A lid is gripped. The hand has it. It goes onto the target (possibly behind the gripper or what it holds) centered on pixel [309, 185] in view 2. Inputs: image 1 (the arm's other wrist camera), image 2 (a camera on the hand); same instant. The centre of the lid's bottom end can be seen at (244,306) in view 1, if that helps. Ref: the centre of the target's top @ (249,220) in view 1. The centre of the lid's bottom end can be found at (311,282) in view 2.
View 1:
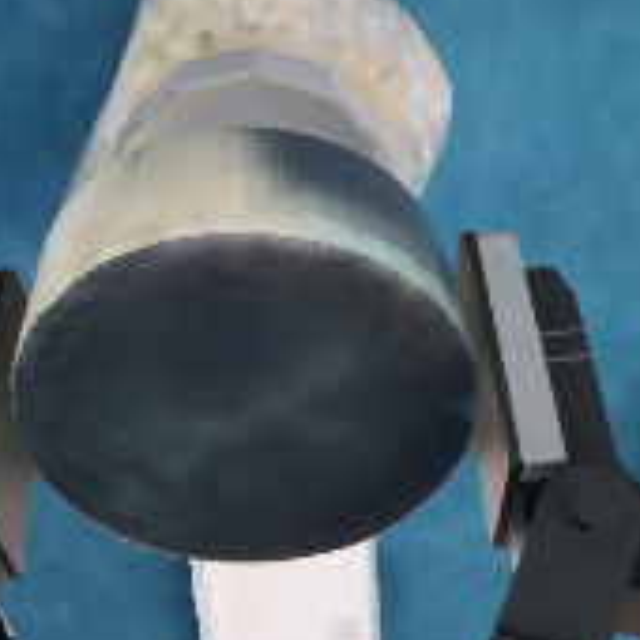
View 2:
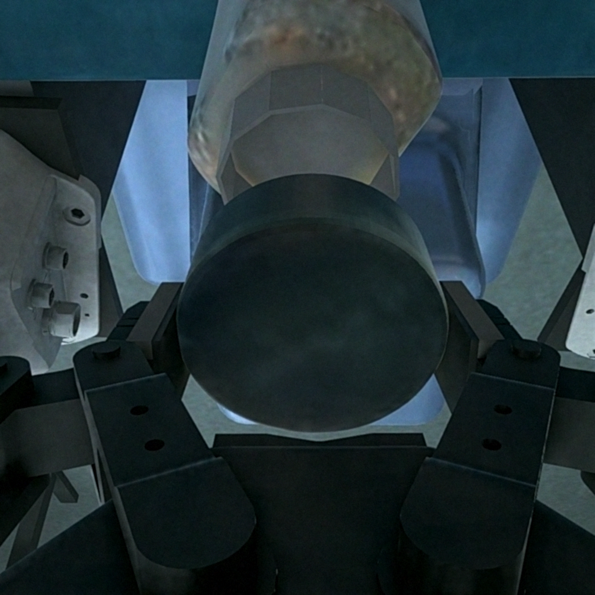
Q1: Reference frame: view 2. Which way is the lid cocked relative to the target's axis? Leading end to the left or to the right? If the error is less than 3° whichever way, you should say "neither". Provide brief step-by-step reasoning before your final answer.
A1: Leading end at (311,282)
20 mm back along its center line: (312,331)
If it were straight, that would be at (311,345)
The difference has a component of 0.6 px to the right
At about 4.28 px/mm, that's 0.6 / 4.28 = 0.1 mm
Its rear end leans asin(0.1 / 20) = 0° that way
=> neither
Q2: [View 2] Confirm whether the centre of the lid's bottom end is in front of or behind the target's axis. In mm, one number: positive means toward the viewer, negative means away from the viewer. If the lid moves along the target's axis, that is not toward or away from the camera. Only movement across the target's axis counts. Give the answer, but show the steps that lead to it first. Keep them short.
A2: View 2: leading end at (311,282), target at (309,185)
View 1: leading end at (244,306), target at (249,220)
Let g be the gap along the axis, d the offset away from view 2's camera, and s the offset to the right in view 2
s ≈ 0.3 mm
In view 2 it looks 24.6 mm out along the axis: 0.63 g + 0.78 d = 24.6
In view 1 it looks 12.7 mm out along the axis: 0.34 g - 0.93 d + 0.13 s = 12.7
Solving: g = 38.5 mm, d = 0.5 mm
=> -0.5
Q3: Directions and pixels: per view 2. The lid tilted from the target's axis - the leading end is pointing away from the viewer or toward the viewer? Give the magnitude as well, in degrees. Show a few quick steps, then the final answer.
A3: Leading end at (311,282)
20 mm back along its center line: (312,331)
If it were straight, that would be at (311,345)
The difference has a component of 12.7 px toward the viewer
At about 2.56 px/mm, that's 12.7 / 2.56 = 5.0 mm
Its rear end leans asin(5.0 / 20) = 14° that way, so its leading end points away from the viewer
=> Away, 14°
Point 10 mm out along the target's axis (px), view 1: (249,240)
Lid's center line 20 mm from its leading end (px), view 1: (244,401)
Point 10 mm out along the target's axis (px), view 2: (309,208)
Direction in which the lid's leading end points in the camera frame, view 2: [0.01, -0.57, 0.82]
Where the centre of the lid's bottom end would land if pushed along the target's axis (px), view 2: (310,187)
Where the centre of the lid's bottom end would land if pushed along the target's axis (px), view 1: (247,217)
